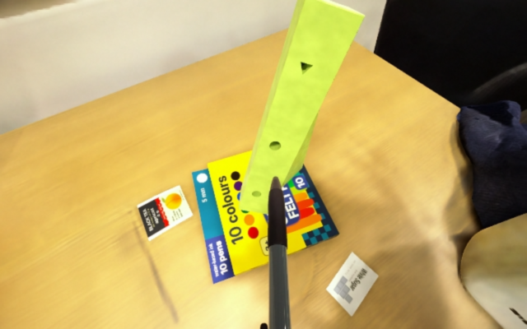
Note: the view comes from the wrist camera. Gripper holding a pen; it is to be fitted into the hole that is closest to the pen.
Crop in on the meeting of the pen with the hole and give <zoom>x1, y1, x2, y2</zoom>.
<zoom>220, 120, 320, 220</zoom>
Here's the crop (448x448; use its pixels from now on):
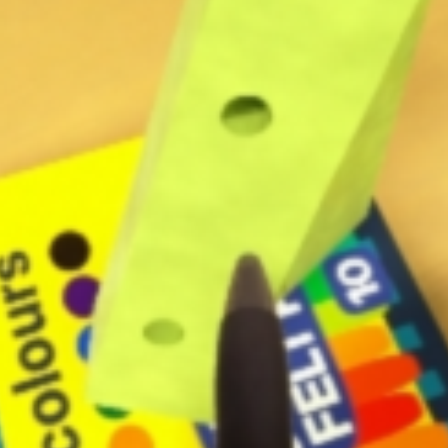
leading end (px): [248, 260]
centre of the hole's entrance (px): [246, 116]
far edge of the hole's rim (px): [247, 136]
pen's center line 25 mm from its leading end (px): [251, 387]
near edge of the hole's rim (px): [245, 95]
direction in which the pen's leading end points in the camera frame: [0.02, -0.68, 0.74]
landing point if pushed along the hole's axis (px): [245, 128]
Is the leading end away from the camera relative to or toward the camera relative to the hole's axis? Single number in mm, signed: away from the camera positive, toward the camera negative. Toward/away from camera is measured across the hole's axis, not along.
2.9
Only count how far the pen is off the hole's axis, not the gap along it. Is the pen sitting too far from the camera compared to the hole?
Yes
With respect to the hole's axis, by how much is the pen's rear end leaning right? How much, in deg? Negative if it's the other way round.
0
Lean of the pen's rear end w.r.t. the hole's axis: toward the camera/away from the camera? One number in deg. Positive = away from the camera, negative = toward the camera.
0
